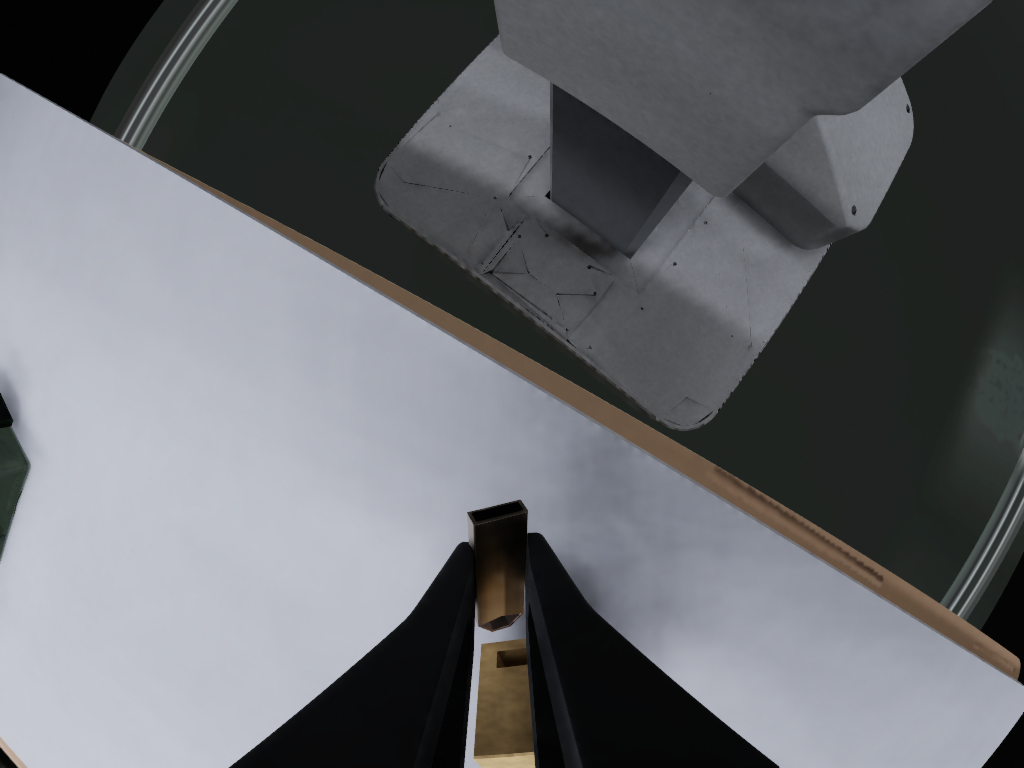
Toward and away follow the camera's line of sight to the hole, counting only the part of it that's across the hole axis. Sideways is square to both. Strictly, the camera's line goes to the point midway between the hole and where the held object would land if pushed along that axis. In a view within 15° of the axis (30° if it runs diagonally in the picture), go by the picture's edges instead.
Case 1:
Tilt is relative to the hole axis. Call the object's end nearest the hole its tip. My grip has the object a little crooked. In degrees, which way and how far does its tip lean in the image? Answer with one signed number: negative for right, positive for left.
15°
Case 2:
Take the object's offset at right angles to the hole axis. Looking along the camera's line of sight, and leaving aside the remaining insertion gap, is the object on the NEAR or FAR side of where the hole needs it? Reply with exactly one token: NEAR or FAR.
NEAR
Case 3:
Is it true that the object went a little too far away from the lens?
No
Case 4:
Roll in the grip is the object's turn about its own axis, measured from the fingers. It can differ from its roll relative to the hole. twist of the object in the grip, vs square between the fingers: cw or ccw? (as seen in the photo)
ccw
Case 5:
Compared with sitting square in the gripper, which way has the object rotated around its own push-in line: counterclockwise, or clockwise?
It has rotated counterclockwise, by 22 degrees.
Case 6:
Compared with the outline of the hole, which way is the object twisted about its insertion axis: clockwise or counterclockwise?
It's twisted counterclockwise.
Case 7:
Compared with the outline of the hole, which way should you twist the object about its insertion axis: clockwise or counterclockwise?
Twist it clockwise.
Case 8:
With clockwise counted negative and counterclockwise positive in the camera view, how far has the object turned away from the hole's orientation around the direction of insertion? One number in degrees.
+23°
